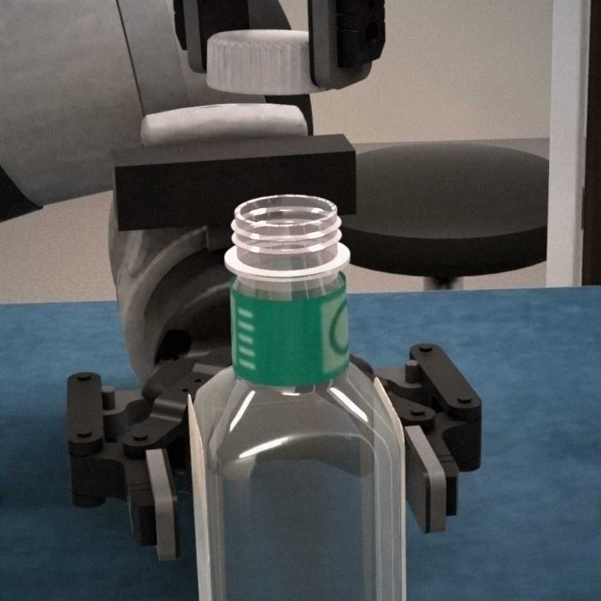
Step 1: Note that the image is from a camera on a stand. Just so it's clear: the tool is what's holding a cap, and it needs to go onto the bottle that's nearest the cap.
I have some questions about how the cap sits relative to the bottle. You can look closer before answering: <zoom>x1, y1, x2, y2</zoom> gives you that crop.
<zoom>100, 0, 440, 340</zoom>
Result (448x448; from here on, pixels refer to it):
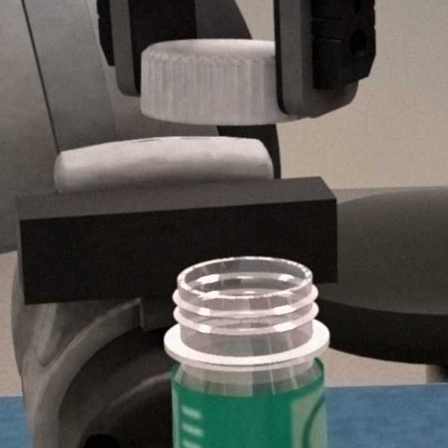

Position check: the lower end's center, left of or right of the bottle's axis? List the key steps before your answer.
Lower end at [225, 112], bottle at [244, 277]
Gap along the axis ≈ 38.8 mm
Pushed straight on, it lands at [231, 283]
Its miss has a component of 13.1 px left
Scale that way ≈ 4.47 px/mm
Offset = 13.1 / 4.47 = 2.9 mm
Final answer: left

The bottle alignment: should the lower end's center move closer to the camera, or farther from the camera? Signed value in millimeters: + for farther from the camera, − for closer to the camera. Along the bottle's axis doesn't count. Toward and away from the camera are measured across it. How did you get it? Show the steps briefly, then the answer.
Lower end at [225, 112], bottle at [244, 277]
Gap along the axis ≈ 38.8 mm
Pushed straight on, it lands at [231, 283]
Its miss has a component of 6.3 px closer to the camera
Scale that way ≈ 1.39 px/mm
Offset = 6.3 / 1.39 = 4.5 mm
Final answer: +4.5

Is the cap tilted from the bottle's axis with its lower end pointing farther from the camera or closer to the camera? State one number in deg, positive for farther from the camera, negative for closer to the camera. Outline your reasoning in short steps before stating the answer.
If it were straight, the cap would be seen about 76° from end-on
It's seen about 82° from end-on
Its tail end leans 82 - 76 = 6° farther from the camera, so its lower end points closer to the camera
Final answer: -6

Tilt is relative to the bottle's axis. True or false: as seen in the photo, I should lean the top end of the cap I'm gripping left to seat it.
True
